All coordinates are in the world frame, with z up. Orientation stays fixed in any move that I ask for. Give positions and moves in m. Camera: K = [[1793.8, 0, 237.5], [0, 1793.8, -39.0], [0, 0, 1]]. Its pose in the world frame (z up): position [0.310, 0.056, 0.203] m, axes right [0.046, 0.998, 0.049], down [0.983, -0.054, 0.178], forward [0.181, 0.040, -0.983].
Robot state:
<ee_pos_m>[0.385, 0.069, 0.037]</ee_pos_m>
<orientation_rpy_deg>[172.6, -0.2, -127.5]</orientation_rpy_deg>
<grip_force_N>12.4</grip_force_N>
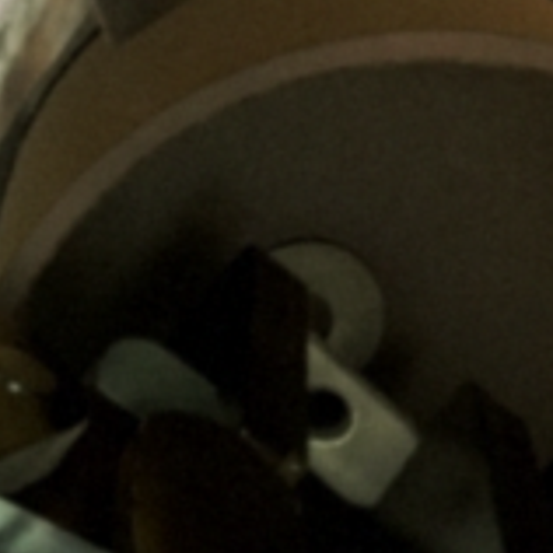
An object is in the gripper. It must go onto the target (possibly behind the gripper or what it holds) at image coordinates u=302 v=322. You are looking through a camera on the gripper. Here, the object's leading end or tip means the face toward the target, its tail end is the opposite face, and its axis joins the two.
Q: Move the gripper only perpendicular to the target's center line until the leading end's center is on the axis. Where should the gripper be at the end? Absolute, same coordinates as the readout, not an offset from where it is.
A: [0.388, 0.070, 0.037]
